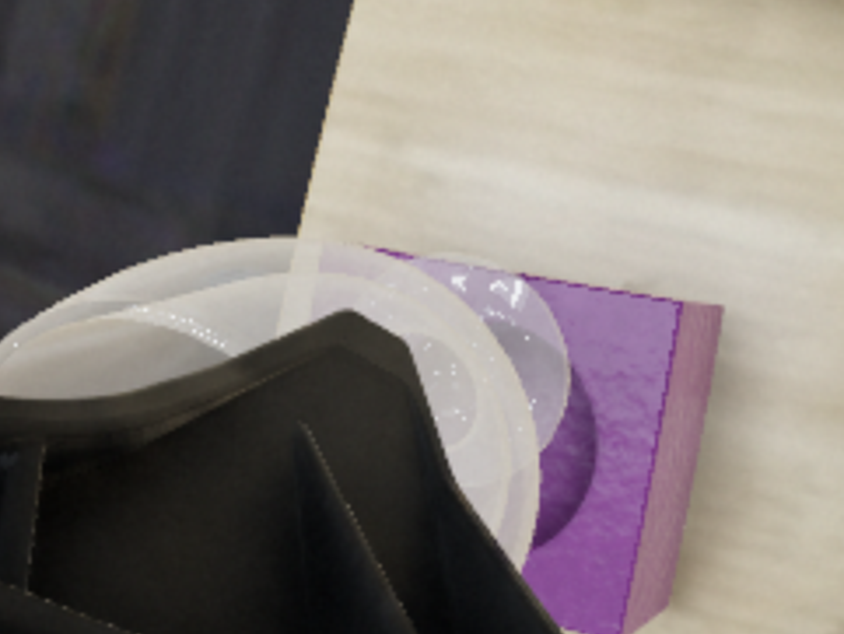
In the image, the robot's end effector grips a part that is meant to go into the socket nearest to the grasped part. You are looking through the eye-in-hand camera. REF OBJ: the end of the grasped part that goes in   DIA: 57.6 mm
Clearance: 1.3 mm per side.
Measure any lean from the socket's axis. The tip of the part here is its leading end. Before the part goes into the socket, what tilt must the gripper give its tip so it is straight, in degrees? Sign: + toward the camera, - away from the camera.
+6°

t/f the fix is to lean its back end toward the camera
false

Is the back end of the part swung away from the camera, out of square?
No

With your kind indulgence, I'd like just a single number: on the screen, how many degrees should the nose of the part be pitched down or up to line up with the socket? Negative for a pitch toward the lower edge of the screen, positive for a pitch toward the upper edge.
-13°

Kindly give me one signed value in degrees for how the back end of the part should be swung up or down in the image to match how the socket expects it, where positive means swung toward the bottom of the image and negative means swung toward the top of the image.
-13°

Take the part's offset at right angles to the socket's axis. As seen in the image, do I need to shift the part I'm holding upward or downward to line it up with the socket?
downward

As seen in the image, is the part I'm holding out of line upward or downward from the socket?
upward

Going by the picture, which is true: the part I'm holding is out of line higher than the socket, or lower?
higher
